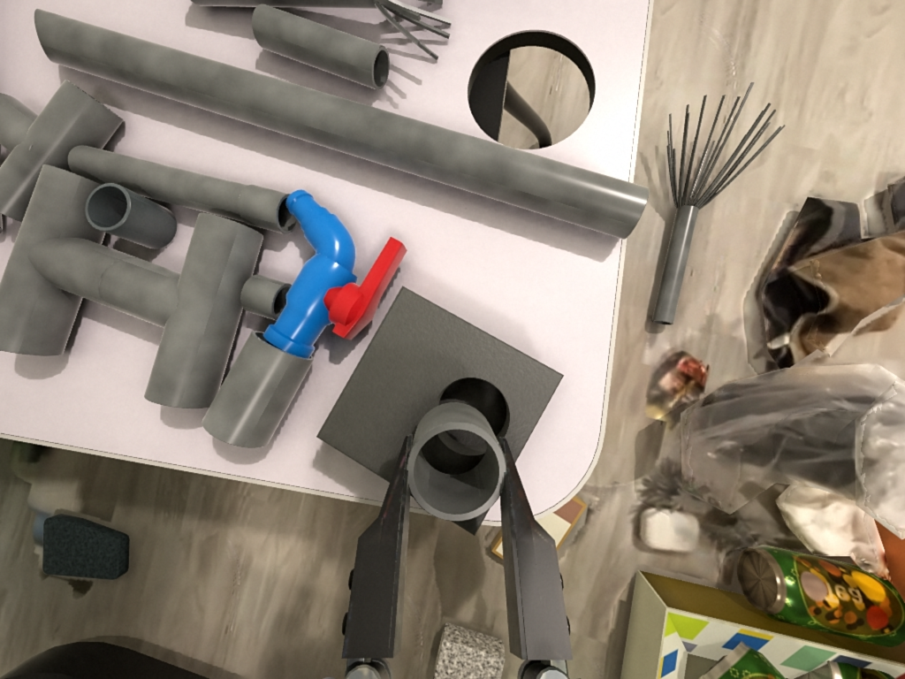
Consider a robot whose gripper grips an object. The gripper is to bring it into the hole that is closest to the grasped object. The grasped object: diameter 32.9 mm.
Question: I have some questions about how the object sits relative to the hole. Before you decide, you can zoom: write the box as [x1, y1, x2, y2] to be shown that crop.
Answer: [360, 310, 600, 550]
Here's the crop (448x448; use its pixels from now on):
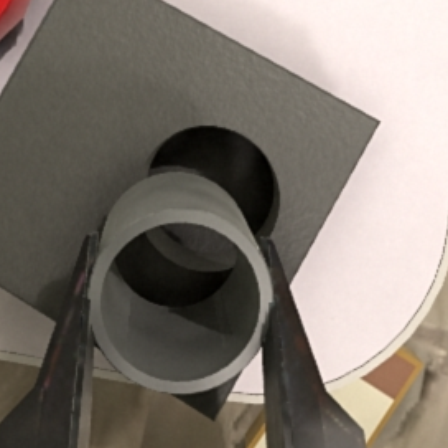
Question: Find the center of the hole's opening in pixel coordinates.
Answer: [207, 198]
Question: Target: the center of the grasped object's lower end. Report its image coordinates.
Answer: [175, 245]
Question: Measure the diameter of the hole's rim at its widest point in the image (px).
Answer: 147 px
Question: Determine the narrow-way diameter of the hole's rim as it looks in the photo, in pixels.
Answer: 142 px
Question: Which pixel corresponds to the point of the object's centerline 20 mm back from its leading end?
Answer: [178, 276]
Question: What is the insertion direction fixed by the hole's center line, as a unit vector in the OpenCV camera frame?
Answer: [0.08, 0.07, 0.99]
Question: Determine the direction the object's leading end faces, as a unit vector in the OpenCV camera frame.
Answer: [-0.02, -0.02, 1.00]
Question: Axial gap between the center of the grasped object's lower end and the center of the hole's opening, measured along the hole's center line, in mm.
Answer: Unclear from nearly end-on: roughly 0 to 15 mm. A side view would help.
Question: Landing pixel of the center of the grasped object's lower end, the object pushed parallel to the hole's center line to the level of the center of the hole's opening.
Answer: [177, 239]
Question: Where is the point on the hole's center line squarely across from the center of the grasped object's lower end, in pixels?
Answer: [206, 201]
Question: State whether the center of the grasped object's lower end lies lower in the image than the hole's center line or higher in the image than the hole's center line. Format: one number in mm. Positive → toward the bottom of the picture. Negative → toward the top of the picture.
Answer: 10
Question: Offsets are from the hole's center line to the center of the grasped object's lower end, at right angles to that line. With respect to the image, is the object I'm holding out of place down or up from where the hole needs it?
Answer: down
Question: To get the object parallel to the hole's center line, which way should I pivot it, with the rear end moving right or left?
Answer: Left
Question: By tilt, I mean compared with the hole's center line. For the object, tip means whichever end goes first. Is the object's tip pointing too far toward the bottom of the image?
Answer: No
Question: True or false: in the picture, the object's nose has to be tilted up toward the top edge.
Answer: False
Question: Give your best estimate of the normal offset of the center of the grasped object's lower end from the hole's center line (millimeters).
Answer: 12 mm
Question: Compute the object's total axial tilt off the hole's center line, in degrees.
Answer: 8.1 degrees
